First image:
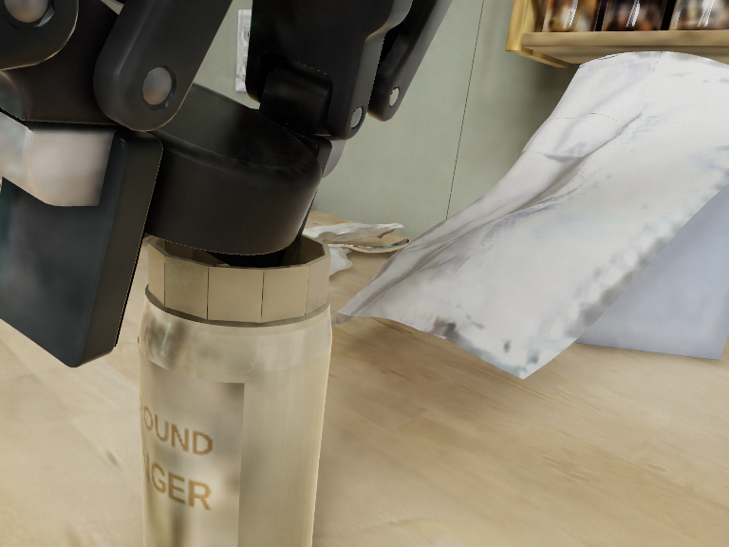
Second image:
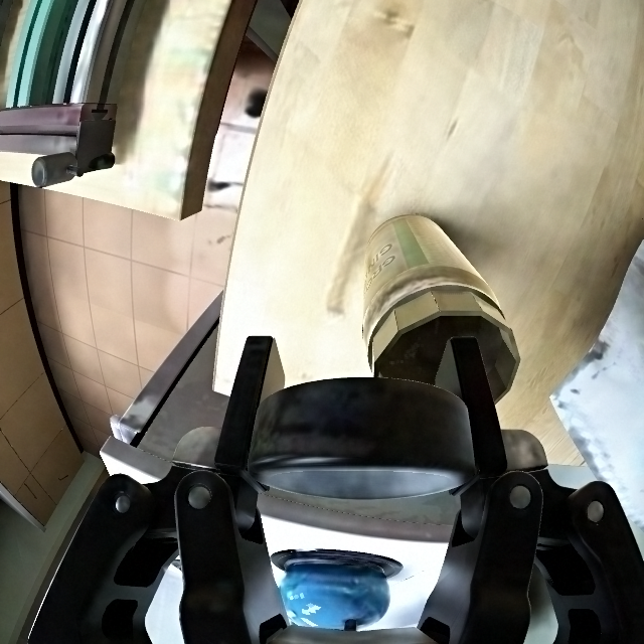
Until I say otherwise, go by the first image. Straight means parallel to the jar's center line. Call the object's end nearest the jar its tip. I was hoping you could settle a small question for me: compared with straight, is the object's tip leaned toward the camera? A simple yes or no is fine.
No
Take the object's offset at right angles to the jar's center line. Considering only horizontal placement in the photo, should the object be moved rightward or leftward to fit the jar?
It should be moved rightward.
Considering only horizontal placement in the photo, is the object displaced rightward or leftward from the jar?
It's displaced leftward.
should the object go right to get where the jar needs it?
yes
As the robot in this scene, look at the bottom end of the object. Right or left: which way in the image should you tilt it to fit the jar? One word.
right
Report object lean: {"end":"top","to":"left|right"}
{"end":"top","to":"right"}
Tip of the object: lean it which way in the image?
Right
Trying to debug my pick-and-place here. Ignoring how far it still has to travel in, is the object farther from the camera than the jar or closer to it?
Closer
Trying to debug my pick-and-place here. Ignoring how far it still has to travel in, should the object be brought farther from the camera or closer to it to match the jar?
Farther
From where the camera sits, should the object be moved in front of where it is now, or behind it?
behind
